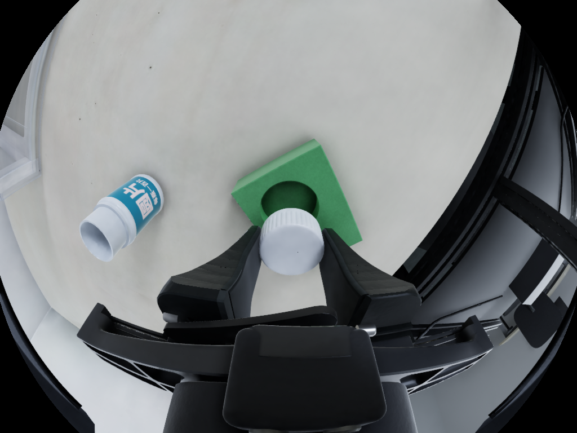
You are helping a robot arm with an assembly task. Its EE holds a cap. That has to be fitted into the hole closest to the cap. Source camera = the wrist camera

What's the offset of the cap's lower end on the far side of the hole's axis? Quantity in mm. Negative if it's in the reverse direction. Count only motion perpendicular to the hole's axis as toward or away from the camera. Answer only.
10.4
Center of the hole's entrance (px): (289, 208)
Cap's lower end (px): (291, 234)
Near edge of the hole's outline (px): (287, 180)
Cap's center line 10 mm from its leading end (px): (291, 243)
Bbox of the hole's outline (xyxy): [259, 180, 319, 233]
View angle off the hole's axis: 28 degrees
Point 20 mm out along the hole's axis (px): (291, 225)
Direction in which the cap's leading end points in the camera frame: [-0.02, -0.48, 0.88]
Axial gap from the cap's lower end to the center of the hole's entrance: 12.8 mm
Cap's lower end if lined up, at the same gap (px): (290, 219)
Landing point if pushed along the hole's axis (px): (290, 223)
